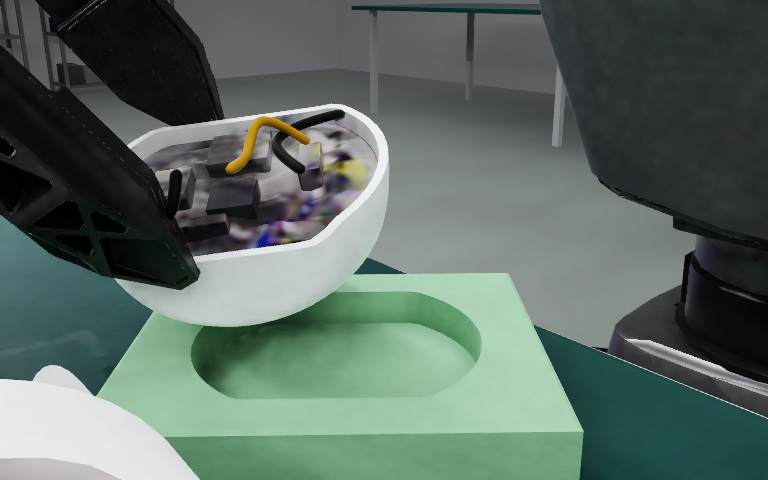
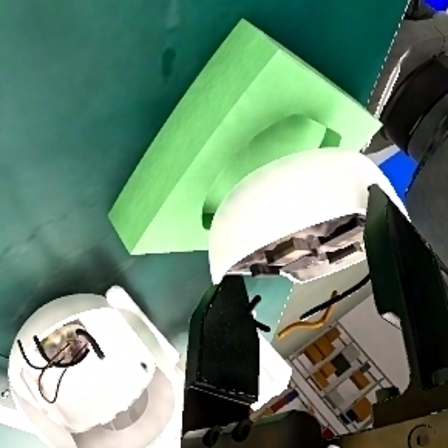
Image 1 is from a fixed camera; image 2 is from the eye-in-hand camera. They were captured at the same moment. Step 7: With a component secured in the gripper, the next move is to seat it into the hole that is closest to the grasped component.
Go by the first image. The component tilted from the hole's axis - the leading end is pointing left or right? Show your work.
Leading end at (259, 254)
50 mm back along its center line: (213, 98)
If it were straight, that would be at (248, 77)
The difference has a component of 31.8 px left
At about 3.94 px/mm, that's 31.8 / 3.94 = 8.1 mm
Its tail end leans asin(8.1 / 50) = 9° that way, so its leading end points right
=> Right
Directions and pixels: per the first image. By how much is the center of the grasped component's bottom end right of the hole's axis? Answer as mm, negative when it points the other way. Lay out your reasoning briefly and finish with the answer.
Leading end at (259, 254), hole at (337, 337)
Gap along the axis ≈ 21.4 mm
Pushed straight in, it lands at (263, 322)
Its miss has a component of 73.3 px left
Scale that way ≈ 3.47 px/mm
Offset = 73.3 / 3.47 = 21.1 mm
=> -21.1
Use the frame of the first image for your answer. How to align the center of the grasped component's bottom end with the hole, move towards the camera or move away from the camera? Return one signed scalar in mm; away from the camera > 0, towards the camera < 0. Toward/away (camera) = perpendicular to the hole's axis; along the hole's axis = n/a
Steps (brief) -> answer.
The first image: leading end at (259, 254), hole at (337, 337)
The second image: leading end at (295, 189), hole at (276, 179)
Let g be the gap along the axis, d the offset away from the first image's camera, and s the offset to the right in the first image
s ≈ -21.1 mm
In the first image it looks 24.6 mm out along the axis: 0.9 g + 0.43 d + 0.02 s = 24.6
In the second image it looks 3.2 mm across the axis (right is positive): 0.91 d + 0.42 s = 3.2
Solving: g = 21.5 mm, d = 13.3 mm
=> -13.3
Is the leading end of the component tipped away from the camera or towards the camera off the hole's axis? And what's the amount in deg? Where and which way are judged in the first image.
Away, 18°
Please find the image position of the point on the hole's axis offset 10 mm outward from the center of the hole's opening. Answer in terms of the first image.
(336, 304)
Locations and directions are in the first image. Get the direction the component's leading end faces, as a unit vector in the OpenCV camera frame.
[0.13, 0.78, 0.61]
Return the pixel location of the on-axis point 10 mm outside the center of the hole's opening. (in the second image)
(288, 193)
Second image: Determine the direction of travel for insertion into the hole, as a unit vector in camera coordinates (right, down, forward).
[-0.63, -0.71, 0.30]
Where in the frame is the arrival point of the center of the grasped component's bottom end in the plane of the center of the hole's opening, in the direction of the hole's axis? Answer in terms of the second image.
(264, 154)
